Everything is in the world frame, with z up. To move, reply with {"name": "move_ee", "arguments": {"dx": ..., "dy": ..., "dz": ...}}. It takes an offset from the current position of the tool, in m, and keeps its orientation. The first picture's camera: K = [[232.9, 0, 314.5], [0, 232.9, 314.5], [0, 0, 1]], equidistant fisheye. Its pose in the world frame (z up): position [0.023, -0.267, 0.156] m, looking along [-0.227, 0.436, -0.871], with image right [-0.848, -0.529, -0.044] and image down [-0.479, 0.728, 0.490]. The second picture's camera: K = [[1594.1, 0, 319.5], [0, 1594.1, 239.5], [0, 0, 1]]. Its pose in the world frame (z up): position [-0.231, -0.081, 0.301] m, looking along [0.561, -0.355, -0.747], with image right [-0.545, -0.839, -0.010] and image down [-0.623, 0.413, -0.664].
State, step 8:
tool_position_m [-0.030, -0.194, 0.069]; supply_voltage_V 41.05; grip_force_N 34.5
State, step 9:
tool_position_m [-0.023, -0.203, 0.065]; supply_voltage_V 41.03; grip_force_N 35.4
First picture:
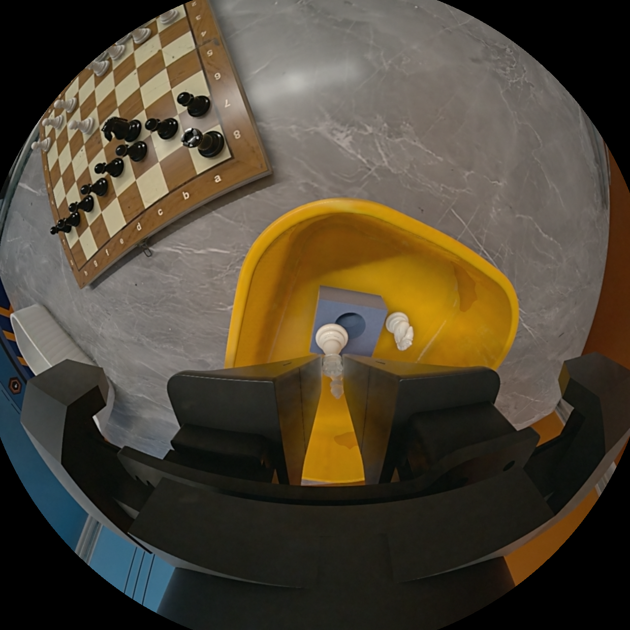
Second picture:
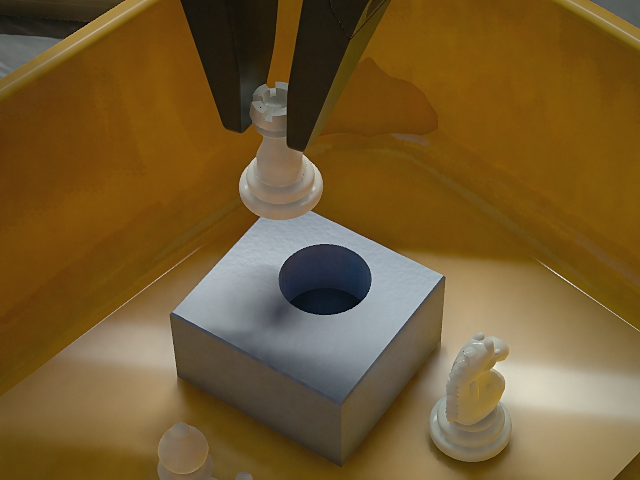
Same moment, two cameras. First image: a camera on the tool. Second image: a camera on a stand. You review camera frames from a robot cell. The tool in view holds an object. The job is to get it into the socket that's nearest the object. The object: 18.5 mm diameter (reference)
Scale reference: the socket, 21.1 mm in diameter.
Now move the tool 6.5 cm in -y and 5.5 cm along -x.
{"name": "move_ee", "arguments": {"dx": -0.055, "dy": -0.065, "dz": 0.000}}

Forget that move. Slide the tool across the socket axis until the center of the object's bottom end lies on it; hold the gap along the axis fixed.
{"name": "move_ee", "arguments": {"dx": -0.013, "dy": -0.003, "dz": 0.000}}

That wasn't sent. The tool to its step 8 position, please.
{"name": "move_ee", "arguments": {"dx": -0.007, "dy": 0.009, "dz": 0.004}}
